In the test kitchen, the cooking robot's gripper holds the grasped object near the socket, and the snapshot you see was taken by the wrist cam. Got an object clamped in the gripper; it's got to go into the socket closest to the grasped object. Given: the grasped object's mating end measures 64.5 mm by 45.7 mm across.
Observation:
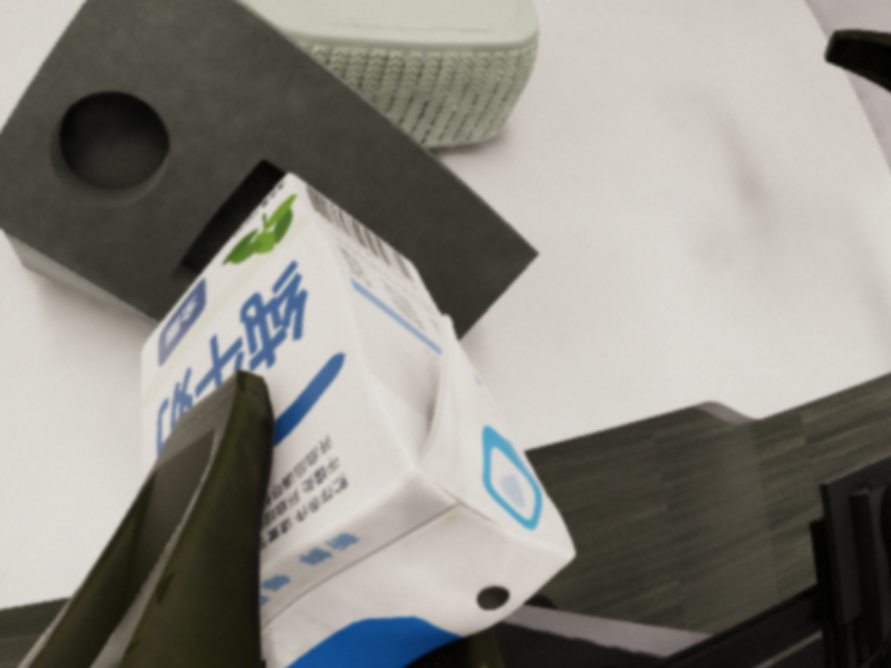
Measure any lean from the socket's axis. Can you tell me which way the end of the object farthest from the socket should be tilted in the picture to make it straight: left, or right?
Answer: Right

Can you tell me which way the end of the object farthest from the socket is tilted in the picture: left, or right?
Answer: Left

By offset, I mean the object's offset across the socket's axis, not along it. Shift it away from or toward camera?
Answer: Away

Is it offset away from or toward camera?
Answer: Toward

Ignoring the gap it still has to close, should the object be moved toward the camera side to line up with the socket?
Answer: No

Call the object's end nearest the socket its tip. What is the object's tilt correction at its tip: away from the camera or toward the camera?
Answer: The tip needs 3° away from the camera.
